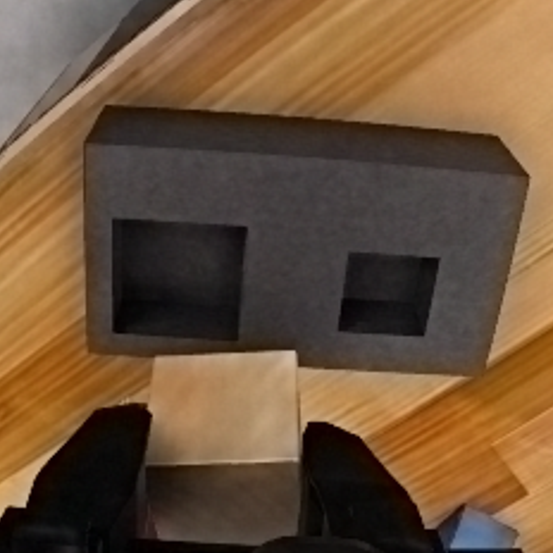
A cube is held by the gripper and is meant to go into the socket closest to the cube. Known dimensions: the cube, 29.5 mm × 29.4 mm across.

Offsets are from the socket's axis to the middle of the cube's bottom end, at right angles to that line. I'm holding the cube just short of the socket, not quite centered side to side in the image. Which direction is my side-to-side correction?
Leftward.

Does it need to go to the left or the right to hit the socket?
left

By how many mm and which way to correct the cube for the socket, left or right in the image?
15.1 mm left

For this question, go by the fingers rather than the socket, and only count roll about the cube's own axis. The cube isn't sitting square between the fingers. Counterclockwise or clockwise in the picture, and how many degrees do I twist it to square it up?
Clockwise, 8°

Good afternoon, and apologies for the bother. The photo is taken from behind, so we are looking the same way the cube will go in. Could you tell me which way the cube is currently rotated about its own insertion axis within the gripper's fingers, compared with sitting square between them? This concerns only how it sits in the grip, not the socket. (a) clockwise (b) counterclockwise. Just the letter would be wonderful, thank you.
b

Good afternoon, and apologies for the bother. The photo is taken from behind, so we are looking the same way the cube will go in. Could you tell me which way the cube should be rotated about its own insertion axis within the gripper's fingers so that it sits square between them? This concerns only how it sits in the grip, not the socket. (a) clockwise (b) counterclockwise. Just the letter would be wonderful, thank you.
a

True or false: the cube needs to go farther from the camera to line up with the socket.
False

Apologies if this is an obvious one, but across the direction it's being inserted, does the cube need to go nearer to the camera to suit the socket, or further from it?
nearer

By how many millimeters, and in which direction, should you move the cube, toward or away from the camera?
8.7 mm toward the camera

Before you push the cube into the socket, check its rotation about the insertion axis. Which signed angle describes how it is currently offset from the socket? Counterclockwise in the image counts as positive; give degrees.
+9°

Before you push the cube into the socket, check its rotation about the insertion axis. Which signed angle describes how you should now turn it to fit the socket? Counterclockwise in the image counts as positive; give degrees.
-9°

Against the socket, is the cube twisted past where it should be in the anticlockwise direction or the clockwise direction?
anticlockwise

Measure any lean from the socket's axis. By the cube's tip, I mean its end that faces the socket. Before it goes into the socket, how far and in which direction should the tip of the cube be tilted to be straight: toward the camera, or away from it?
10° away from the camera

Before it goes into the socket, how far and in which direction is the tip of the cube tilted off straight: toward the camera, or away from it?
10° toward the camera

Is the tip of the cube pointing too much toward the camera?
Yes
